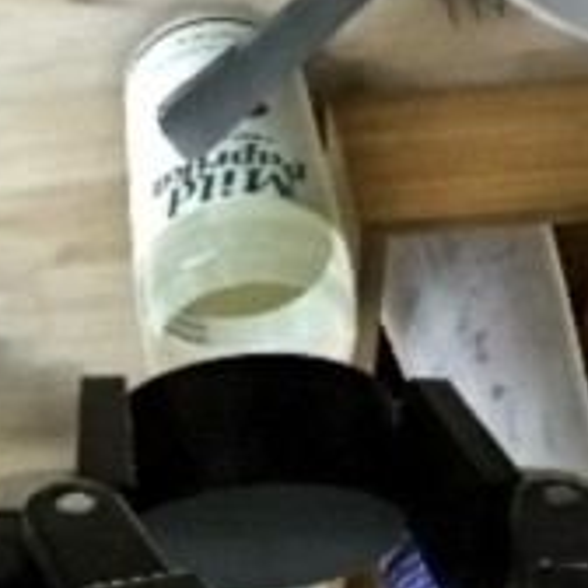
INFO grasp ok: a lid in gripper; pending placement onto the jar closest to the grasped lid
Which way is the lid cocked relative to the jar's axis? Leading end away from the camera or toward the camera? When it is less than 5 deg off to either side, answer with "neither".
toward
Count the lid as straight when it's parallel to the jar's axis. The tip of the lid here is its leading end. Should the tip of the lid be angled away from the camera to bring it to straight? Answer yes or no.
yes
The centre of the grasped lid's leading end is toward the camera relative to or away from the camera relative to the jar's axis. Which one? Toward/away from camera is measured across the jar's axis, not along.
toward
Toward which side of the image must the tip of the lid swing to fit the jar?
Left
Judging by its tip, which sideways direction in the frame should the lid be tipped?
Left
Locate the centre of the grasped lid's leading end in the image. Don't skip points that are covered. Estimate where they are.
(250, 429)
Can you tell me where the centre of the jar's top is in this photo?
(252, 349)
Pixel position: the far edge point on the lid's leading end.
(258, 489)
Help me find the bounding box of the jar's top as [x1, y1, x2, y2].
[146, 276, 357, 413]
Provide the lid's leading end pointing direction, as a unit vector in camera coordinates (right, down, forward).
[0.02, -0.82, 0.57]
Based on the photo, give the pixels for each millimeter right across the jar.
4.8
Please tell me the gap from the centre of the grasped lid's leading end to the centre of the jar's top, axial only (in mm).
37.0 mm
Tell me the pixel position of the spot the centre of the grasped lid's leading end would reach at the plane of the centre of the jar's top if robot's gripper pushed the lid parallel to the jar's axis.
(230, 268)
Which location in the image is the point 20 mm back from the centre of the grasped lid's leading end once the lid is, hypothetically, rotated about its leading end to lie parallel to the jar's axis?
(261, 533)
